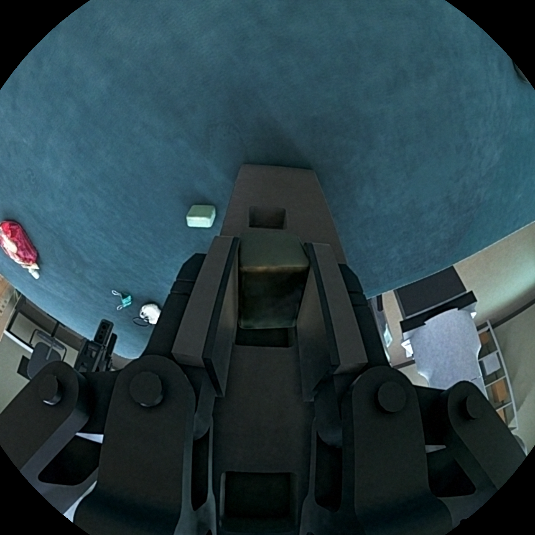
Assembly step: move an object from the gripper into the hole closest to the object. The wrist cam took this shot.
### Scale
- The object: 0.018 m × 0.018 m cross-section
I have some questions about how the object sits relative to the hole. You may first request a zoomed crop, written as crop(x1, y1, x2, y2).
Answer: crop(200, 210, 350, 360)
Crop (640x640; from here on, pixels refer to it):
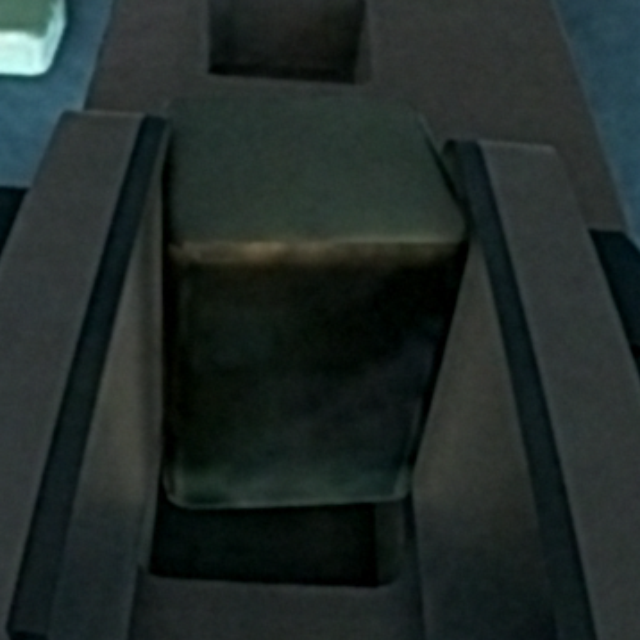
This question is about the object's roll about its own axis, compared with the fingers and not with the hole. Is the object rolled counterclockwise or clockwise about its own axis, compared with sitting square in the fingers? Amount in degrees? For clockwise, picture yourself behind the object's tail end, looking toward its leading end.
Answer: counterclockwise, 8 degrees
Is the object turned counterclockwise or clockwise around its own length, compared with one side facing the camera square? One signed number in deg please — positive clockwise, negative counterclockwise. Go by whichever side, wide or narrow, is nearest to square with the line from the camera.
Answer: -11
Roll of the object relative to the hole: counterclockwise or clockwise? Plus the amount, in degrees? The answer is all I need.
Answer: counterclockwise, 7 degrees
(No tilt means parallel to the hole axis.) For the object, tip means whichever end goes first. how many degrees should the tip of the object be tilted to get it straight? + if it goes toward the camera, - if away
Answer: -11°
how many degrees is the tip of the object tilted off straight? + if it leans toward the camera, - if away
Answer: +11°
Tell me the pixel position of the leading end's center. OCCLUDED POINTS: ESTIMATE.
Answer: (279, 416)
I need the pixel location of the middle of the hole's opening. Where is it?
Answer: (273, 466)
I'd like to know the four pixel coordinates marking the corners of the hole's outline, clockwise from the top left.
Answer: (158, 354), (394, 368), (406, 588), (132, 575)
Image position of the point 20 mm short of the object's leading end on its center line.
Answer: (304, 198)
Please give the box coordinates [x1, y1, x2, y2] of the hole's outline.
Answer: [132, 354, 406, 588]
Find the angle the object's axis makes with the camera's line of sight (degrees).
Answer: 43 degrees
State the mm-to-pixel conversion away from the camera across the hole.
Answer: 10.5
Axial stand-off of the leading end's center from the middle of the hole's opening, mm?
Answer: 8 mm
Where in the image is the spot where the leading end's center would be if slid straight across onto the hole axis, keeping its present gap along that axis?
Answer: (280, 417)
